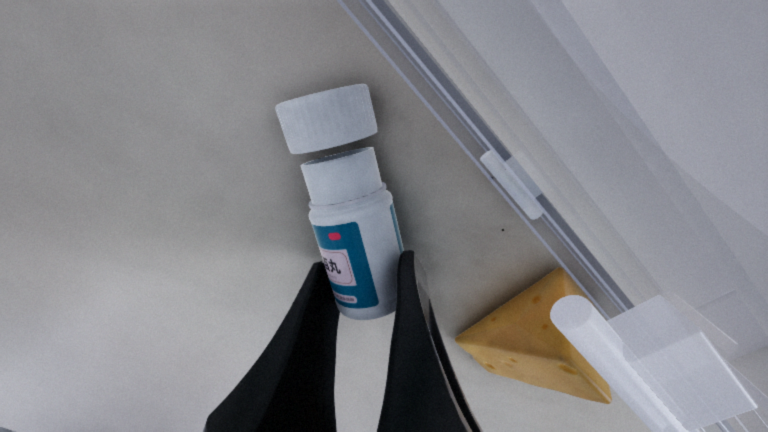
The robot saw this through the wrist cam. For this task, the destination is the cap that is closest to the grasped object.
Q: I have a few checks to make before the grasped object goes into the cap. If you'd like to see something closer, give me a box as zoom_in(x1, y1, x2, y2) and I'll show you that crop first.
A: zoom_in(180, 10, 460, 290)
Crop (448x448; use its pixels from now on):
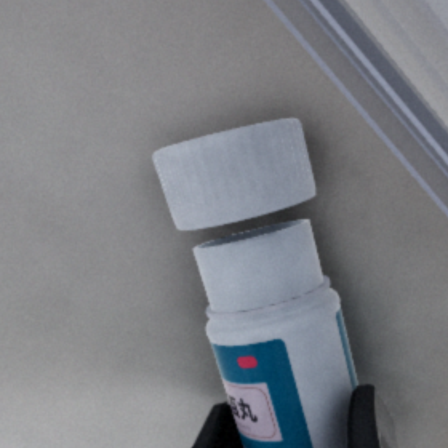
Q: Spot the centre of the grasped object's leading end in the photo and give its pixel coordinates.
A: (251, 233)
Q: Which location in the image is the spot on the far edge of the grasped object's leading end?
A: (250, 230)
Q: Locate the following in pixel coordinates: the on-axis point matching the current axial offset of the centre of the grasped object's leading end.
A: (254, 233)
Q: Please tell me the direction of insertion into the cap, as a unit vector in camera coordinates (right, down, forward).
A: [-0.22, -0.91, -0.36]
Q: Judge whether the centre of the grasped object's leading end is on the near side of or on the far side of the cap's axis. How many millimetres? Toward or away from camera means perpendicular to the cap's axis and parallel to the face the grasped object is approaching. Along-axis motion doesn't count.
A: Unclear from this view: probably between 8.0 mm to the near side and 9.0 mm to the far side. I'd look again from closer, or from another side.
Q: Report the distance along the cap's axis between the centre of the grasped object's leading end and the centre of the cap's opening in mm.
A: 6.0 mm
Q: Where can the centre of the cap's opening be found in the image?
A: (247, 210)
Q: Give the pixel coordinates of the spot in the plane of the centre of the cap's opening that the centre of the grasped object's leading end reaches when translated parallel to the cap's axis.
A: (245, 210)
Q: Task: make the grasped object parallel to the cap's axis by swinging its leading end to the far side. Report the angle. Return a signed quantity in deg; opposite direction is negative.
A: -4
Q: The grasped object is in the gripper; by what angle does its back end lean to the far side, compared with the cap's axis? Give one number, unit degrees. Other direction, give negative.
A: -4
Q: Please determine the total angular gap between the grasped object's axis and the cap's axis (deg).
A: 4 degrees
